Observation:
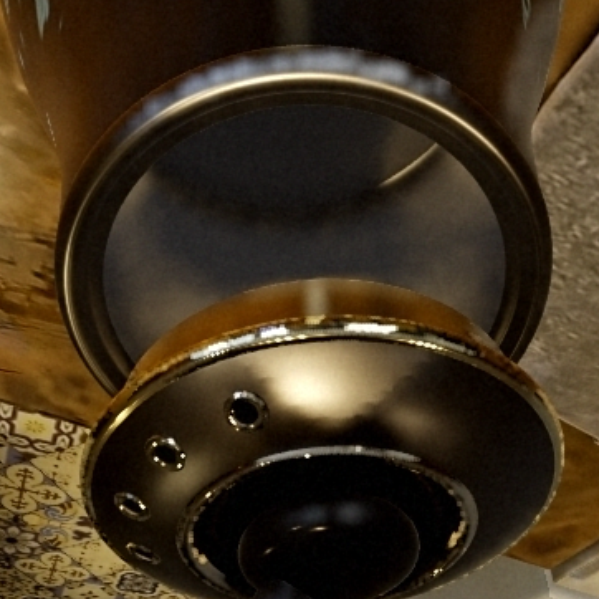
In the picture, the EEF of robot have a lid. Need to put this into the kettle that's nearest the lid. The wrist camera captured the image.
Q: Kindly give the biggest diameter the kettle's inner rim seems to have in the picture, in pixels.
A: 456 px
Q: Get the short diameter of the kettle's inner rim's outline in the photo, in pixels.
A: 368 px
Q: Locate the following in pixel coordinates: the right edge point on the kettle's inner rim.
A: [529, 310]
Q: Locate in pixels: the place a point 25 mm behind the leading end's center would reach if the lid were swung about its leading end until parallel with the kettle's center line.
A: [327, 558]
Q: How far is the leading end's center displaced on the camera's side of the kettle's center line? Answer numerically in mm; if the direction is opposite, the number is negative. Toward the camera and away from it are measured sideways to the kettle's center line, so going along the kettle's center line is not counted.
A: -5.2
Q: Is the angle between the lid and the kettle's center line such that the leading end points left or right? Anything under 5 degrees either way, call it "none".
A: none
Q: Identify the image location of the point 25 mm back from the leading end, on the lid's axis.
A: [329, 558]
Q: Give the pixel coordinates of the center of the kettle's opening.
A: [308, 326]
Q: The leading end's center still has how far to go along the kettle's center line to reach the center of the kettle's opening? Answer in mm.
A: 23.4 mm
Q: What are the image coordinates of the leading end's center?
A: [319, 439]
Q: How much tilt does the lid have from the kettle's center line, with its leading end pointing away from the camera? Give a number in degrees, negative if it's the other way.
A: -1
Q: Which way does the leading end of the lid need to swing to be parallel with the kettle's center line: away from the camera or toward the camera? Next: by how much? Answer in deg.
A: Away, 1 degree
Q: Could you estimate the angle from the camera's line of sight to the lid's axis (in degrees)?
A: 51 degrees
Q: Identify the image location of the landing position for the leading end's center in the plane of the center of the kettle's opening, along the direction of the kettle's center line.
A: [312, 346]
